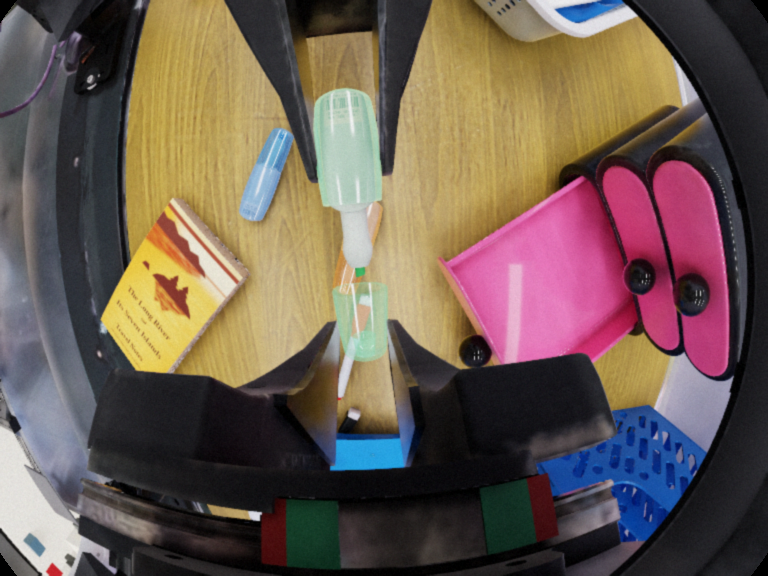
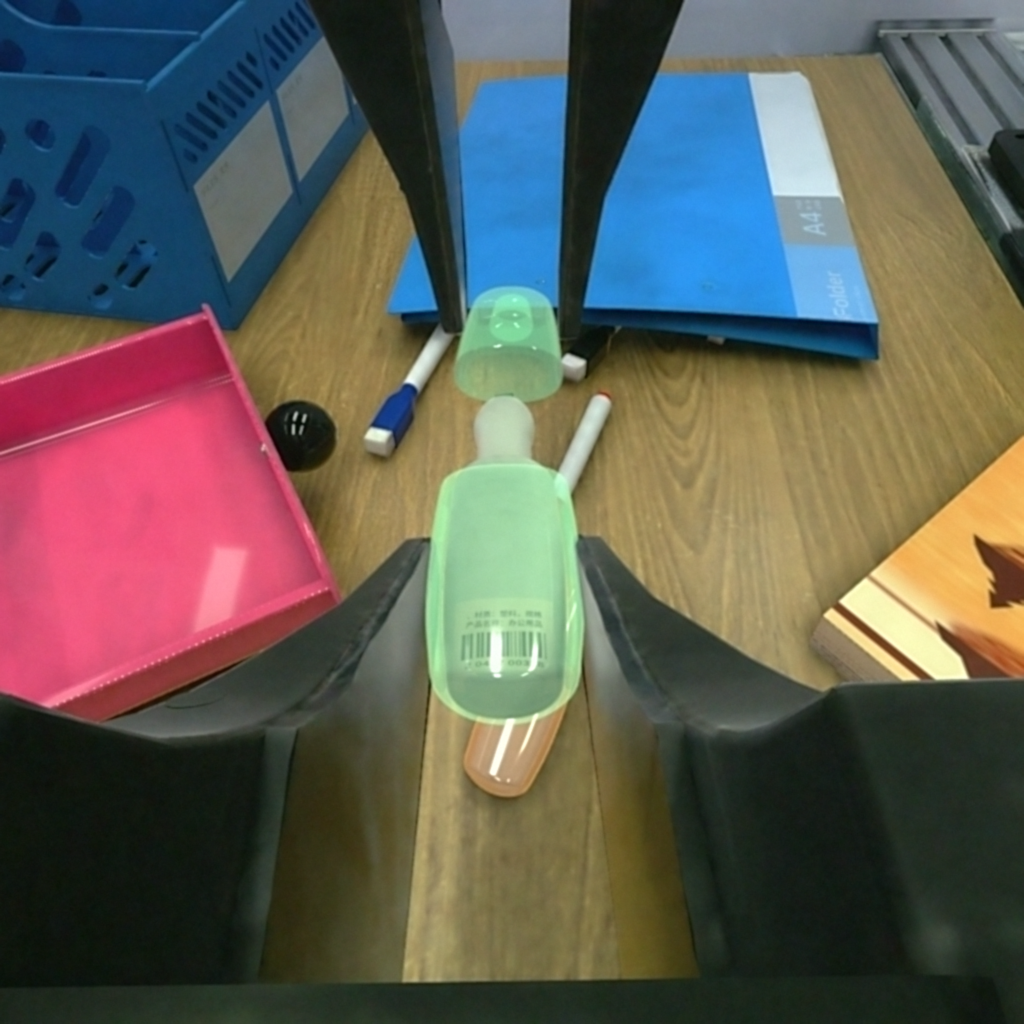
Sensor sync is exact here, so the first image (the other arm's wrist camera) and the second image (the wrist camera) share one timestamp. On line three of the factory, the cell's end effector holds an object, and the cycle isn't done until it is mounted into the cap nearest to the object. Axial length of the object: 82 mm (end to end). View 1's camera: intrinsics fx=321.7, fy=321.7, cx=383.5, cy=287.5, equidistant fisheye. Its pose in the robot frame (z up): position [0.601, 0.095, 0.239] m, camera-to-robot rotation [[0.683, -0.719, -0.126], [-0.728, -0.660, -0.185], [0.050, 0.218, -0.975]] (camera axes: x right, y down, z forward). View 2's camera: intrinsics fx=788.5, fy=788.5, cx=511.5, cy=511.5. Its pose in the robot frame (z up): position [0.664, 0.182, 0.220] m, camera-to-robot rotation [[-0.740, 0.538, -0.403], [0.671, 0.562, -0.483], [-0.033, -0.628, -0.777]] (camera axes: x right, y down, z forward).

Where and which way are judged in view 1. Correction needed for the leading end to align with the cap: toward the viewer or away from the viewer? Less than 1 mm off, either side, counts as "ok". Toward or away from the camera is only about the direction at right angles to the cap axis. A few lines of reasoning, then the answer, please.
View 1: leading end at (360, 277), cap at (359, 288)
View 2: leading end at (504, 393), cap at (508, 375)
Let g be the gap along the axis, d the offset away from view 1's camera, and s the offset to the right in view 1
s ≈ 0.8 mm
In view 1 it looks 5.2 mm out along the axis: 0.91 g + 0.41 d = 5.2
In view 2 it looks 4.2 mm out along the axis: 0.49 g + 0.86 d + 0.11 s = 4.2
Solving: g = 4.8 mm, d = 2.1 mm
Answer: Toward

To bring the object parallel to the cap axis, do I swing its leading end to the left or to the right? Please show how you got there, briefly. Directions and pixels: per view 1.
Leading end at (360, 277)
50 mm back along its center line: (348, 163)
If it were straight, that would be at (352, 163)
The difference has a component of 3.7 px to the left
At about 2.44 px/mm, that's 3.7 / 2.44 = 1.5 mm
Its tail end leans asin(1.5 / 50) = 2° that way, so its leading end points to the right
Answer: Left

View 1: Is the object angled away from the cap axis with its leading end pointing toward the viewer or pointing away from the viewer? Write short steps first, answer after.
If it were straight, the object would be seen about 68° from end-on
It's seen about 72° from end-on
Its tail end leans 72 - 68 = 4° away from the viewer, so its leading end points toward the viewer
Answer: Toward
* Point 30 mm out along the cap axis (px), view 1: (354, 223)
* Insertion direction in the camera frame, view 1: [0.05, 0.91, 0.41]
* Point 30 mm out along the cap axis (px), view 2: (503, 450)
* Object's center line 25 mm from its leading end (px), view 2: (504, 464)
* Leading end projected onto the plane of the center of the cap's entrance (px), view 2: (505, 382)
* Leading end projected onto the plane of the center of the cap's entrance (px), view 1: (361, 286)
